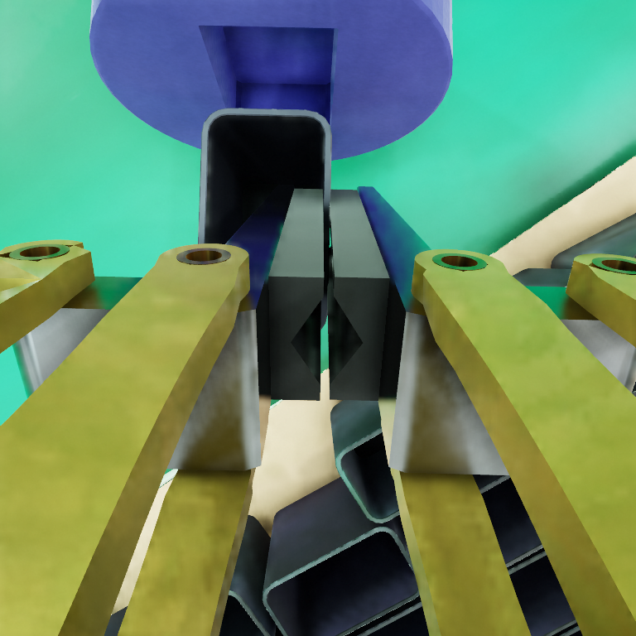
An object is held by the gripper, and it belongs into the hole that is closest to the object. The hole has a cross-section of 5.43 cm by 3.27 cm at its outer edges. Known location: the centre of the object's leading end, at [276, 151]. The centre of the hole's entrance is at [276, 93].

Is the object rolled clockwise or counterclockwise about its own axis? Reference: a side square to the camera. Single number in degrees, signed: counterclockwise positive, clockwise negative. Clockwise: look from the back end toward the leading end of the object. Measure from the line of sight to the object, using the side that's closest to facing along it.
5.3
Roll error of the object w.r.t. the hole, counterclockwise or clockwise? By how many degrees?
0.5° counterclockwise
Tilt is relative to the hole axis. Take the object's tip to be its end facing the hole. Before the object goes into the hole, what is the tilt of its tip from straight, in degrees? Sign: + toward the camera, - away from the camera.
+3.9°
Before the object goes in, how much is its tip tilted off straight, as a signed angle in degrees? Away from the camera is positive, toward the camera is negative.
-3.9°
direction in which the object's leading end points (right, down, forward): [0.02, -1.00, 0.03]
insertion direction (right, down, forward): [0.01, -0.99, 0.10]
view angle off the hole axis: 59.1°
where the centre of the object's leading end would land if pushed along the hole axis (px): [277, 94]
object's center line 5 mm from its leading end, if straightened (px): [276, 167]
